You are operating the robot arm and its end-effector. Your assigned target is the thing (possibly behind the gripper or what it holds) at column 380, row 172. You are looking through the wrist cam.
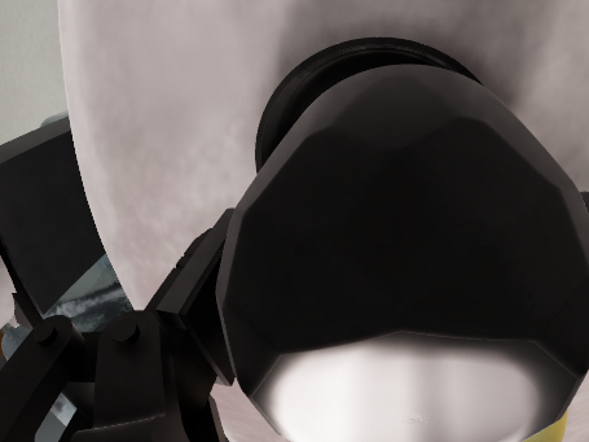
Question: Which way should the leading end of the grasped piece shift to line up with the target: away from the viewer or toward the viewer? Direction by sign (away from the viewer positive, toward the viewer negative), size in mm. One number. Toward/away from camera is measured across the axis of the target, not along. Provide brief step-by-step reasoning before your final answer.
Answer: Leading end at [407, 196], target at [380, 172]
Gap along the axis ≈ 10.1 mm
Pushed straight in, it lands at [407, 181]
Its miss has a component of 7.4 px away from the viewer
Scale that way ≈ 2.93 px/mm
Offset = 7.4 / 2.93 = 2.5 mm
So: -2.5
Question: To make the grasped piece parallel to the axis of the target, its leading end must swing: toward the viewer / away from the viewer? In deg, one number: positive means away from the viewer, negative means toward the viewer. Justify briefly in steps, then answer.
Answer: If it were straight, the grasped piece would be seen about 27° from end-on
It's seen about 29° from end-on
Its tail end leans 29 - 27 = 2° away from the viewer, so its leading end points toward the viewer
So: +2
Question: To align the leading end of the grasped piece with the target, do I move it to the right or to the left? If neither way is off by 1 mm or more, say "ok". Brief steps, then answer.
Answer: Leading end at [407, 196], target at [380, 172]
Gap along the axis ≈ 10.1 mm
Pushed straight in, it lands at [407, 181]
Its miss has a component of 27.8 px to the right
Scale that way ≈ 3.2 px/mm
Offset = 27.8 / 3.2 = 8.7 mm
So: Left
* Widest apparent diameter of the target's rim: 243 px
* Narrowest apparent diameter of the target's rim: 225 px
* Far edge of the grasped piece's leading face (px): [400, 290]
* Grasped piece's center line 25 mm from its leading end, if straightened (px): [409, 245]
